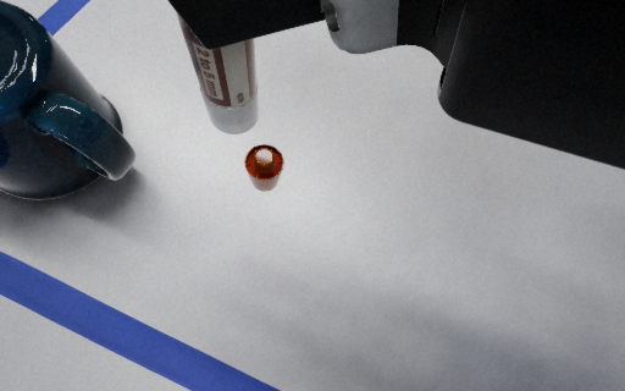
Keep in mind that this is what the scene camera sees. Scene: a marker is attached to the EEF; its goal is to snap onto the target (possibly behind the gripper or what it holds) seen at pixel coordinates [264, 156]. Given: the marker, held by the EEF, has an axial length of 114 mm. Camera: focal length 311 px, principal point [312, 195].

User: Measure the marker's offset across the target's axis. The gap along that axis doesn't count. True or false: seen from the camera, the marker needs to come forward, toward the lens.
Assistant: True

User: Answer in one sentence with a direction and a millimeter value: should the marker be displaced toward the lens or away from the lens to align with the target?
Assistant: It should be displaced 2.7 mm toward the lens.

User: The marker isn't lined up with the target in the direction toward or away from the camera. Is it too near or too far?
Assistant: Too far

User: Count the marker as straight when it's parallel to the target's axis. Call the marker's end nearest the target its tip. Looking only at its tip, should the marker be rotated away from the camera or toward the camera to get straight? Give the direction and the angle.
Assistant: Toward the camera, 2.0°

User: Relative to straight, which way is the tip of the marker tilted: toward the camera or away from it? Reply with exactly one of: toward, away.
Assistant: away

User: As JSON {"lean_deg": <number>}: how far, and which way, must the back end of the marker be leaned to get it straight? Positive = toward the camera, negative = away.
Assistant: {"lean_deg": -2.0}

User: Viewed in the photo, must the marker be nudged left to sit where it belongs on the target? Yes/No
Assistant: No

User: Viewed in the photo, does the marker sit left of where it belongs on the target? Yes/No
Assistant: Yes

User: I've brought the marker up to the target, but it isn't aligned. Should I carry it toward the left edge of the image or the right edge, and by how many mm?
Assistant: The right edge, 10.1 mm
